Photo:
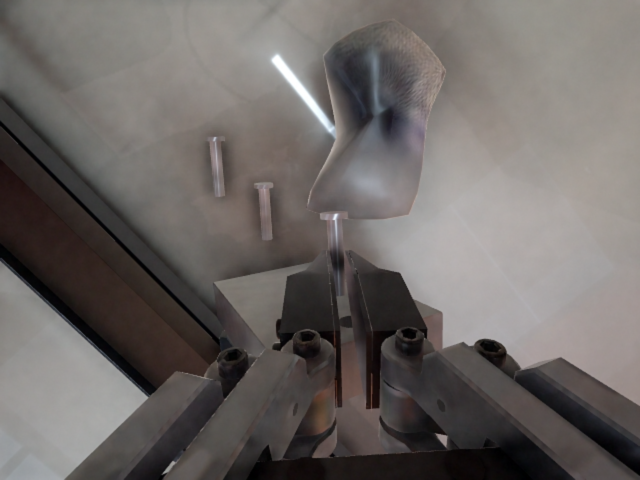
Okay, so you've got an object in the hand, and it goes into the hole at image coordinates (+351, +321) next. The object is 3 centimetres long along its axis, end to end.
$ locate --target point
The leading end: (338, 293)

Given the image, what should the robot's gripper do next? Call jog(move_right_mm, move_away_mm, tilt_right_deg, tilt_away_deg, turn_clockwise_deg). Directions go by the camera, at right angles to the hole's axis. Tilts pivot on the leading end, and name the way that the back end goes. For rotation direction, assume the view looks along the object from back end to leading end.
jog(3.9, -9.5, 0, -3, 0)
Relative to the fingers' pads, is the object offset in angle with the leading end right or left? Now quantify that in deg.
right, 2 degrees
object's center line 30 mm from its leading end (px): (333, 212)
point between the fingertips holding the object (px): (336, 255)
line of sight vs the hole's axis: 65 degrees
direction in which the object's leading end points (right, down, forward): [0.07, 0.98, 0.16]
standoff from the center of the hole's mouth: 7 mm
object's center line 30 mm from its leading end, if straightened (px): (334, 213)
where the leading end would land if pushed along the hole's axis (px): (339, 311)
